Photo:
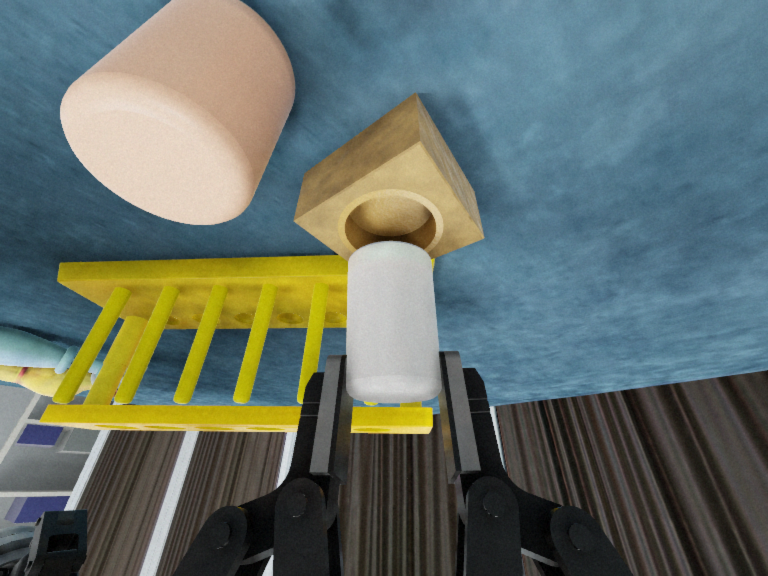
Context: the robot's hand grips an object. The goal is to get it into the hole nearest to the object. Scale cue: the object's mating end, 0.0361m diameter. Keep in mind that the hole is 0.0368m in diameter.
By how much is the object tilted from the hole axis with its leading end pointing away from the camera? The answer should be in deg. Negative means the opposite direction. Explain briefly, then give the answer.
Leading end at [389, 265]
50 mm back along its center line: [391, 383]
If it were straight, that would be at [389, 380]
The difference has a component of 3.4 px further from the camera
At about 0.78 px/mm, that's 3.4 / 0.78 = 4.4 mm
Its back end leans asin(4.4 / 50) = 5° that way, so its leading end points nearer to the camera
=> -5
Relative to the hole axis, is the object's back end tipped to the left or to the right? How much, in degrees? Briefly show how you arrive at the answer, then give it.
Leading end at [389, 265]
50 mm back along its center line: [391, 383]
If it were straight, that would be at [389, 380]
The difference has a component of 2.0 px to the right
At about 2.83 px/mm, that's 2.0 / 2.83 = 0.7 mm
Its back end leans asin(0.7 / 50) = 1° that way, so its leading end points to the left
=> 1° right
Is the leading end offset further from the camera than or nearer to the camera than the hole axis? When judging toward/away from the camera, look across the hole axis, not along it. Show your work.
Leading end at [389, 265], hole at [390, 231]
Gap along the axis ≈ 5.5 mm
Pushed straight in, it lands at [389, 255]
Its miss has a component of 23.3 px further from the camera
Scale that way ≈ 1.55 px/mm
Offset = 23.3 / 1.55 = 15.0 mm
=> further
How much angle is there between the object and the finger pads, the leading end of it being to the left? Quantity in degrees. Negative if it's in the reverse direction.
0
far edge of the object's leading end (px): [389, 284]
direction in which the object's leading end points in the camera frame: [-0.01, -0.89, 0.46]
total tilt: 5°
